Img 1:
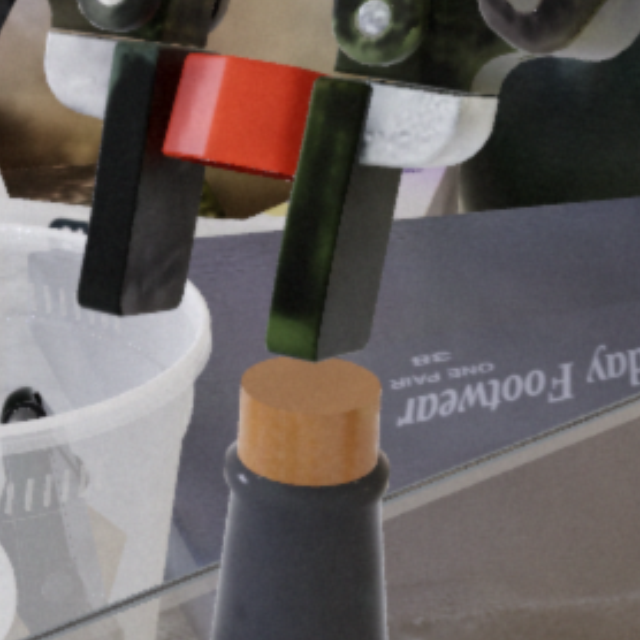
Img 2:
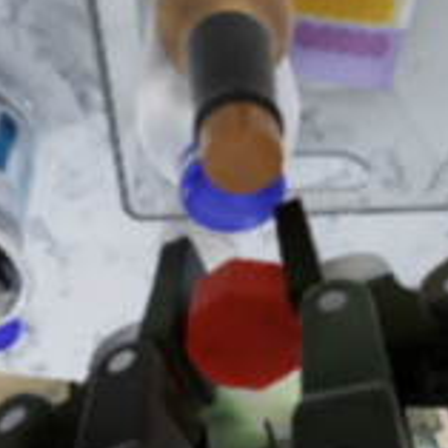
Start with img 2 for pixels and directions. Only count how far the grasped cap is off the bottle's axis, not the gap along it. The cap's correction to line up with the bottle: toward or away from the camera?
Toward
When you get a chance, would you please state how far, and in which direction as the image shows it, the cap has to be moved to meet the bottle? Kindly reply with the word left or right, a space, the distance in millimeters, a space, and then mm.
right 4 mm
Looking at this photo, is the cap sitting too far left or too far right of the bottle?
It's sitting too far left.
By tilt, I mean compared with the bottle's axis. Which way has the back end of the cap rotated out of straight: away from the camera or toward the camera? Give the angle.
Toward the camera, 23°
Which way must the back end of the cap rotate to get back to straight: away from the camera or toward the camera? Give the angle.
Away from the camera, 23°
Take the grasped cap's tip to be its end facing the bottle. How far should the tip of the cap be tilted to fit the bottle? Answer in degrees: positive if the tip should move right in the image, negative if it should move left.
-5°
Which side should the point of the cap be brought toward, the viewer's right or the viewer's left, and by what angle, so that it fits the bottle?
The viewer's left, 5°
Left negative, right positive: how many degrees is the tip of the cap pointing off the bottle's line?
5°
